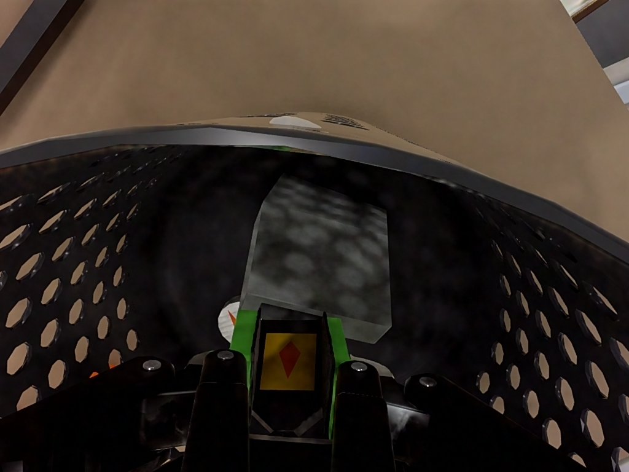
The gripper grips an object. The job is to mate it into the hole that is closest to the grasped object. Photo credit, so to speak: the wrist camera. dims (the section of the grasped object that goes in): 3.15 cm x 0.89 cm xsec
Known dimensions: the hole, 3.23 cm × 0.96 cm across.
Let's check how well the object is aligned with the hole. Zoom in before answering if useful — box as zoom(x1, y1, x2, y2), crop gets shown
zoom(210, 192, 490, 472)
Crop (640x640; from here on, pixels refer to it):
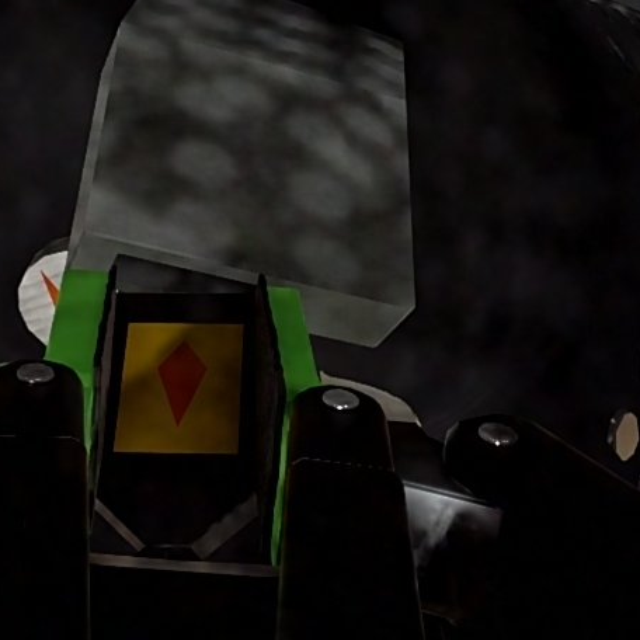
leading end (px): [190, 303]
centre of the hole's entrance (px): [196, 285]
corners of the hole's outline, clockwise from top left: [117, 252], [287, 292], [269, 315], [105, 278]
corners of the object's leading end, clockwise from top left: [112, 291], [266, 292], [267, 316], [118, 315]
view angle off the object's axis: 60°
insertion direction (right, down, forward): [0.06, -0.77, 0.64]
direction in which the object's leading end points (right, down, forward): [0.04, -0.76, 0.65]
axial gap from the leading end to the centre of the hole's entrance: 9.6 mm
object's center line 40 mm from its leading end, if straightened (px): [166, 544]
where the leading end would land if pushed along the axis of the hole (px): [195, 255]
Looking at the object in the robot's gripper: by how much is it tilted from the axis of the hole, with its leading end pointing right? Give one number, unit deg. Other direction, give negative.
-1
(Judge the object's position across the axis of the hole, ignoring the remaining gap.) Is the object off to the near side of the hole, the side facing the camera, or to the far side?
near
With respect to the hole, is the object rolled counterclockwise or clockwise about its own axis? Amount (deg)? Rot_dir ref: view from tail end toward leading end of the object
counterclockwise, 22°
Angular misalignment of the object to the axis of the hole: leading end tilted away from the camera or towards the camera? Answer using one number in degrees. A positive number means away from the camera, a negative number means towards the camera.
1
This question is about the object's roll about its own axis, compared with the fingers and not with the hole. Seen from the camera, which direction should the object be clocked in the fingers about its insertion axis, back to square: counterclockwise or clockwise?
clockwise
